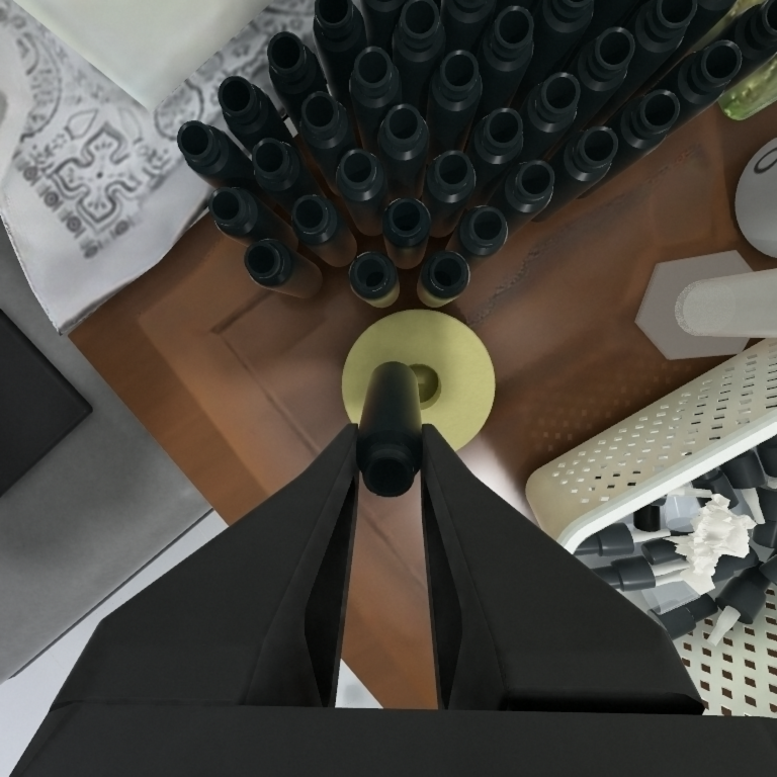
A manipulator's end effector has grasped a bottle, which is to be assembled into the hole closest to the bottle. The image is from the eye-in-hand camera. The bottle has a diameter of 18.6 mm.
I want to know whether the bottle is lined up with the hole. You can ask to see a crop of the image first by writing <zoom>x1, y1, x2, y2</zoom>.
<zoom>310, 290, 530, 510</zoom>
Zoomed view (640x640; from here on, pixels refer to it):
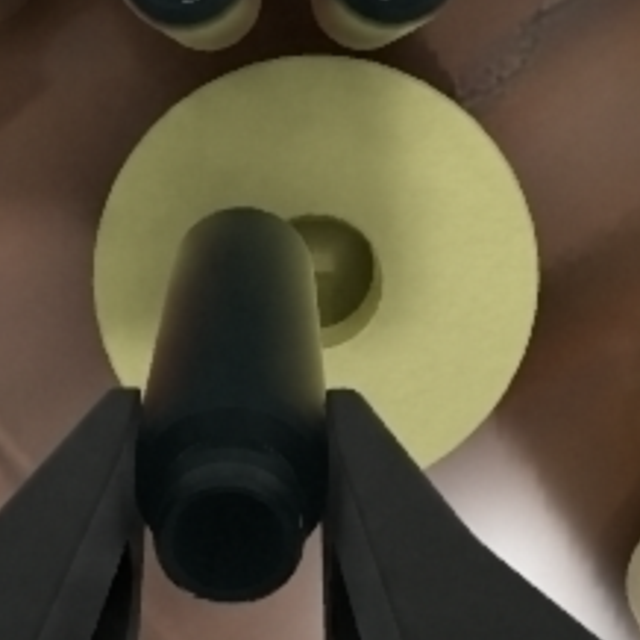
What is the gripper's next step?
Tilt the bottle's rear end 13° up in the image, pivoting on its leading end. Move the bottle 10 mm right and 5 mm down in the image. Then guide it straight in.
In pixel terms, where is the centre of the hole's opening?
[314, 282]
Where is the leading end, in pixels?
[242, 272]
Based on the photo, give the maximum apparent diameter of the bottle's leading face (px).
142
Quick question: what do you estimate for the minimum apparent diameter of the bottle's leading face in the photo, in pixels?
132
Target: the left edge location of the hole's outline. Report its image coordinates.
[245, 282]
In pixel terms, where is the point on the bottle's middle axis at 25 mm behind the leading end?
[238, 350]
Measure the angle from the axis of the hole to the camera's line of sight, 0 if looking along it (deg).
9
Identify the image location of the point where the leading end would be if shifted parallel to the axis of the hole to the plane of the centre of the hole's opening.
[247, 249]
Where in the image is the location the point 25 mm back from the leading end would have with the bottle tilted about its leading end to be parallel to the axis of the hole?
[235, 303]
